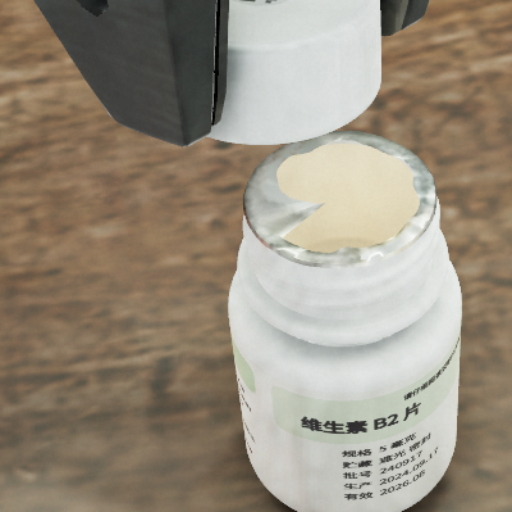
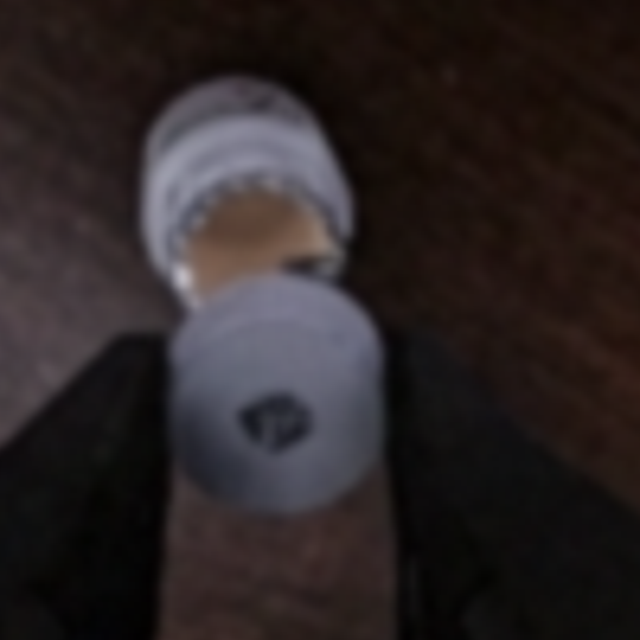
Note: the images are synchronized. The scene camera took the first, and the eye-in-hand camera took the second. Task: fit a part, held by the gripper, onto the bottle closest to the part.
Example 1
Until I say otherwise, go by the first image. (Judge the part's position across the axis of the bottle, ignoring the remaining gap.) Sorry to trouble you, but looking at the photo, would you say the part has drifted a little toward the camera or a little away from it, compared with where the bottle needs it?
away

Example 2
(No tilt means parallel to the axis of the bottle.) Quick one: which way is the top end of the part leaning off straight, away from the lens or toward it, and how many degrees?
Away from the lens, 7°

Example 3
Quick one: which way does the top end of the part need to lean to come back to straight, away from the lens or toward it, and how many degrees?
Toward the lens, 7°

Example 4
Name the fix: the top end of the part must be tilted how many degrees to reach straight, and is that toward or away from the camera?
7 degrees toward the camera

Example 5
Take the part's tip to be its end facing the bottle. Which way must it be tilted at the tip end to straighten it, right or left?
right

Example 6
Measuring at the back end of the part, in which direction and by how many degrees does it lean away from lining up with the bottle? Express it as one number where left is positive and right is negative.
-2°

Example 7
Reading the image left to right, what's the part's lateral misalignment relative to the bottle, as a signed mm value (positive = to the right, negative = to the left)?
-7.4 mm
